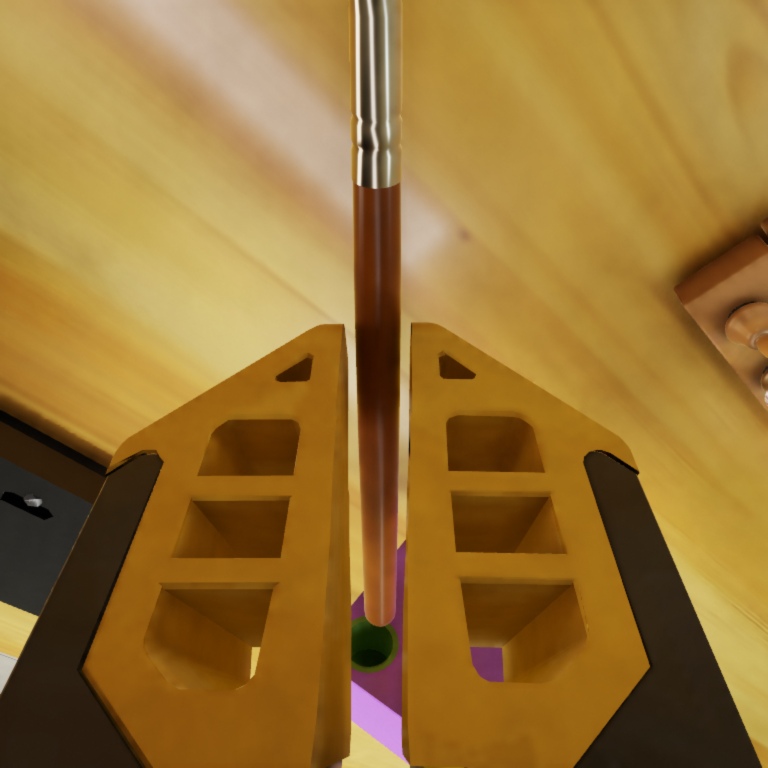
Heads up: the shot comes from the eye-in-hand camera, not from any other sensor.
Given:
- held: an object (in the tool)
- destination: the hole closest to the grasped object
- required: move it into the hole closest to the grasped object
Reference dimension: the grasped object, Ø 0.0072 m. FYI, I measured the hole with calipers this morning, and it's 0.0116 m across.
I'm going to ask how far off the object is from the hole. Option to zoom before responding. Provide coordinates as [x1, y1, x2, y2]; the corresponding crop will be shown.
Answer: [320, 540, 470, 690]
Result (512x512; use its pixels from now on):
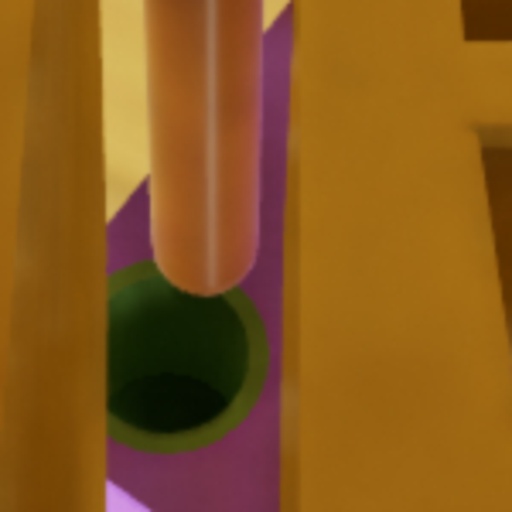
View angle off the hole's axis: 27°
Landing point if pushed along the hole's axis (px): [203, 330]
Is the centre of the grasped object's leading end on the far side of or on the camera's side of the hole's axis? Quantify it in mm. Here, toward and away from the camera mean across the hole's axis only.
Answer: Far side, 1.7 mm
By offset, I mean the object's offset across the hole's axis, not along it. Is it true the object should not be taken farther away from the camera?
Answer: Yes
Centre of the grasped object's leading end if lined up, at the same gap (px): [167, 281]
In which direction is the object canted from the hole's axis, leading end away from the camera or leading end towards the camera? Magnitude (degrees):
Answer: Away, 1°
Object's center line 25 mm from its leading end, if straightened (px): [210, 45]
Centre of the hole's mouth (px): [166, 352]
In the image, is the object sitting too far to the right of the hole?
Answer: Yes
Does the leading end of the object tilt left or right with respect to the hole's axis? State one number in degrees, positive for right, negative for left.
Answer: 1
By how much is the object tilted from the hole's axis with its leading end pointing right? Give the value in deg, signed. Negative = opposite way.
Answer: 1
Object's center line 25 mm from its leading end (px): [203, 50]
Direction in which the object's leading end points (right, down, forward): [0.00, 0.75, 0.67]
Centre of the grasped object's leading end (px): [205, 259]
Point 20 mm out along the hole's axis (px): [167, 199]
